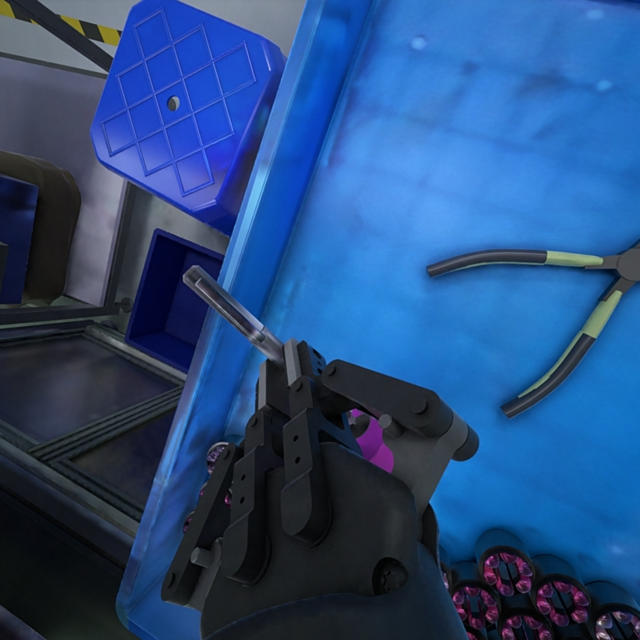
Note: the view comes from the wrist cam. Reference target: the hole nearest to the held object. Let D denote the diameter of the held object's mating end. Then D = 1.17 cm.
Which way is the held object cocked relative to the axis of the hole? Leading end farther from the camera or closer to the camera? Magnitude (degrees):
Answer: Farther, 1°

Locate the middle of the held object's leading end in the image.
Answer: (356, 423)

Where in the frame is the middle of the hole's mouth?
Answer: (358, 426)

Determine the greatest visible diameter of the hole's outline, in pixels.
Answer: 29 px

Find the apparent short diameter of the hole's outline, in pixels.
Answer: 16 px

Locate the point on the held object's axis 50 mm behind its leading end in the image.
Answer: (298, 371)

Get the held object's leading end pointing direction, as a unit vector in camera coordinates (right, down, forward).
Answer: [0.68, 0.67, 0.30]

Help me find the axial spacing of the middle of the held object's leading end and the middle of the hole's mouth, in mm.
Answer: 1.3 mm

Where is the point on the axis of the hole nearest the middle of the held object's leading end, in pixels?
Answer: (357, 425)

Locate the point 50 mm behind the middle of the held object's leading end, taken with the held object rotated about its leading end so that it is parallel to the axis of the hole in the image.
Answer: (298, 370)
